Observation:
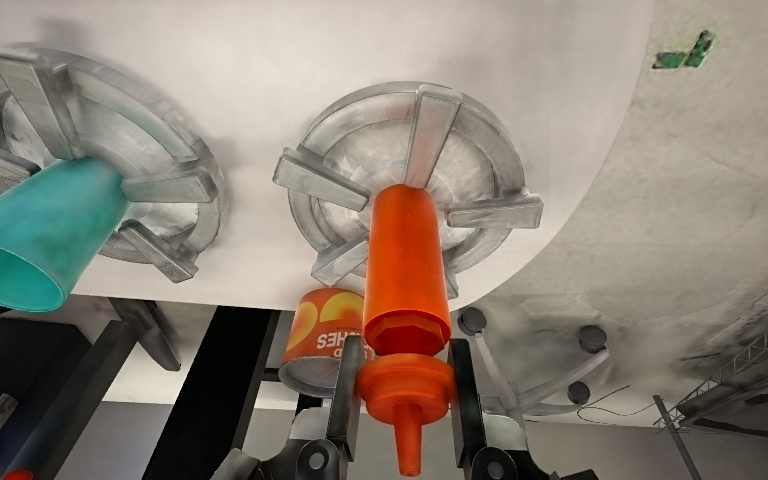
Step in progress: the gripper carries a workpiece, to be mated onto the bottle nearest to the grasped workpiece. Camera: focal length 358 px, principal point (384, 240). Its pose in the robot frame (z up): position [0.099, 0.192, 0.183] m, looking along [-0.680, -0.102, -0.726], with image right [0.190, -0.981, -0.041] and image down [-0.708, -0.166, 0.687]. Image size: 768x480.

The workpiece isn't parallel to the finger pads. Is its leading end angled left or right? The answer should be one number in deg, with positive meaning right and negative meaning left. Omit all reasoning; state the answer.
-1
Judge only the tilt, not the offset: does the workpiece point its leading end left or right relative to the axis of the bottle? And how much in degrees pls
0°
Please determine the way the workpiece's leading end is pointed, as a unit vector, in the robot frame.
[0.01, 0.00, -1.00]
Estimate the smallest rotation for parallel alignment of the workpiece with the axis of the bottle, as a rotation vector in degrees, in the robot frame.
[0, 1, 0]
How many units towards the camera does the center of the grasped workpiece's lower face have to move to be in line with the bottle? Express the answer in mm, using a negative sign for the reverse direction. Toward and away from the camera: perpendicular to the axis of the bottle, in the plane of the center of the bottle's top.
0.3
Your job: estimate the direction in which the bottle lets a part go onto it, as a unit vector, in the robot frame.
[0.00, 0.00, -1.00]
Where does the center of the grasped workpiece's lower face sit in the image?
(406, 376)
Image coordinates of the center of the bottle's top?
(406, 344)
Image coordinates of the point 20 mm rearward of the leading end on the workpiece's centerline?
(406, 437)
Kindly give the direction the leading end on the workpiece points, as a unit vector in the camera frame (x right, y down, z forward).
[0.04, -0.69, 0.72]
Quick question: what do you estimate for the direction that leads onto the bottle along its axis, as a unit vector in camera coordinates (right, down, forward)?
[0.04, -0.69, 0.73]
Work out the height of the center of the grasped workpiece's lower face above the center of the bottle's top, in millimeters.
12.9
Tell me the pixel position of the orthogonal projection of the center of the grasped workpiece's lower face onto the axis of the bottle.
(406, 376)
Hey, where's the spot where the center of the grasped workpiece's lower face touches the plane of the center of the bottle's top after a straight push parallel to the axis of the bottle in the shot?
(406, 344)
